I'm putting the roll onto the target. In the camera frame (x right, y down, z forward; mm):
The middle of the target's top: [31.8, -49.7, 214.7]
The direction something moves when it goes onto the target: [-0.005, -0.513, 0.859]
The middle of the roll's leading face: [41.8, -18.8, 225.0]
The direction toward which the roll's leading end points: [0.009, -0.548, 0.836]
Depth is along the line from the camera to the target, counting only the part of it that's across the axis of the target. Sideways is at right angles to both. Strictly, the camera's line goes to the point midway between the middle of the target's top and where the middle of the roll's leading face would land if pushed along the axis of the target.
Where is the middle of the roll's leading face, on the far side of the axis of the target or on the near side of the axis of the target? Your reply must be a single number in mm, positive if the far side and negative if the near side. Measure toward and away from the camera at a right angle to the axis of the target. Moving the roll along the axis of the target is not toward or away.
33

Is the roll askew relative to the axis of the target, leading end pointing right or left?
right

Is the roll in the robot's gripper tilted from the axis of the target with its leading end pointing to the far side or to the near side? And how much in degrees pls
2° to the near side
